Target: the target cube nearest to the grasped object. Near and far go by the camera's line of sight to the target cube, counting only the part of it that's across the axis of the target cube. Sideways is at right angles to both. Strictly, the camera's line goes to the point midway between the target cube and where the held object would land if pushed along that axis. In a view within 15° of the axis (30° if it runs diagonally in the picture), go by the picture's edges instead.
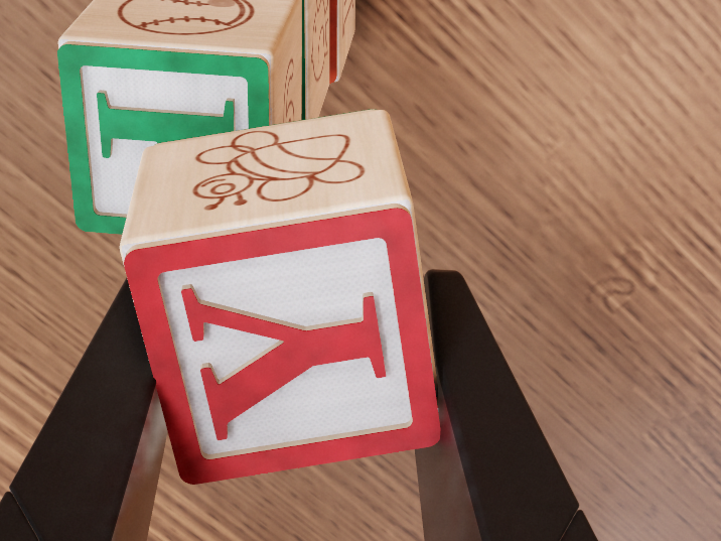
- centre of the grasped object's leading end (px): (285, 233)
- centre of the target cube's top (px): (167, 149)
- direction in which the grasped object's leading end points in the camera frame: [-0.08, -0.46, 0.88]
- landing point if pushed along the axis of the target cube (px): (308, 162)
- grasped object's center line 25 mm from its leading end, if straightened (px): (249, 346)
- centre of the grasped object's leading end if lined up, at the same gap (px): (129, 217)
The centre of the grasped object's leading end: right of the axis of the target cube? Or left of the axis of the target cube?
right
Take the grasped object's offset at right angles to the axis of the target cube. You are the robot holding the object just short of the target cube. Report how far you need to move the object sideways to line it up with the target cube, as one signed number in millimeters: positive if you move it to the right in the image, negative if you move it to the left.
-18.5 mm
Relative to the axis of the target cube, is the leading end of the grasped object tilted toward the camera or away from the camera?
away
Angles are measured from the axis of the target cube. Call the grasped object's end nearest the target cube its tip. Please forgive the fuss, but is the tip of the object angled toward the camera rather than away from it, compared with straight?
No
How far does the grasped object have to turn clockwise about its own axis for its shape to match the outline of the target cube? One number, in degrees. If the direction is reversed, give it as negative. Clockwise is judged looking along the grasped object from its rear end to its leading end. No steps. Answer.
+10
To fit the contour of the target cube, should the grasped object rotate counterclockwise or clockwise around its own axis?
clockwise
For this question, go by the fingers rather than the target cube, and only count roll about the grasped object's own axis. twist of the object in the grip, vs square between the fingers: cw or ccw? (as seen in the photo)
ccw
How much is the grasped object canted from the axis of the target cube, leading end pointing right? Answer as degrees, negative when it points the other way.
-7
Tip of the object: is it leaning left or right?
Left.
